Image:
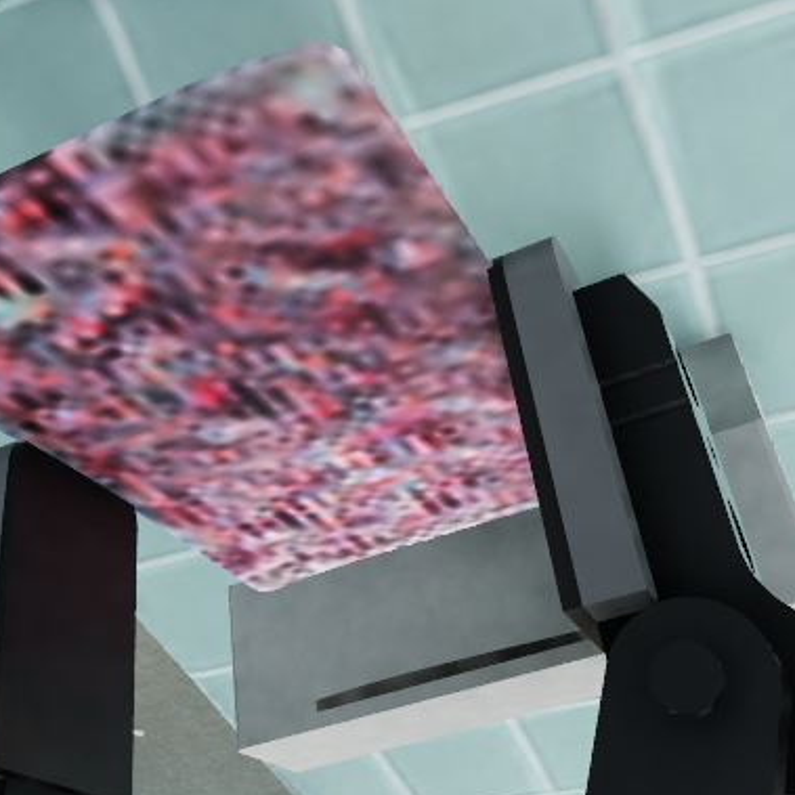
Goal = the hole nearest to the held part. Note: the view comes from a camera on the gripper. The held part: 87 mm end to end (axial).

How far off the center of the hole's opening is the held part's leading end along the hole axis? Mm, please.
34.4 mm
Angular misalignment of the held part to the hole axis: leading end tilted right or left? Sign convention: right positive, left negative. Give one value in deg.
0.3
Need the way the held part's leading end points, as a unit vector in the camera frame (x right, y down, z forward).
[0.45, 0.49, 0.74]
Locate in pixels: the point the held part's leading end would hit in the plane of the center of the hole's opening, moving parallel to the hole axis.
(517,604)
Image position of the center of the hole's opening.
(472,662)
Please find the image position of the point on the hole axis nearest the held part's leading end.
(384,602)
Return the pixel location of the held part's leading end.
(437,534)
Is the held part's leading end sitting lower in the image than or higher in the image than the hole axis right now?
higher
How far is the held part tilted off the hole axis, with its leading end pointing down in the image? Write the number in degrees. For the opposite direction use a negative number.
0.8
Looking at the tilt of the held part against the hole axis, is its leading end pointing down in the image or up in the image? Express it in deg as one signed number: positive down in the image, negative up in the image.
0.8
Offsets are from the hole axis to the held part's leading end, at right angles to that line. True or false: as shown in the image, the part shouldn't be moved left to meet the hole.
False
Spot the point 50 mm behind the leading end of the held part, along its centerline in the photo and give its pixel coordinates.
(256,373)
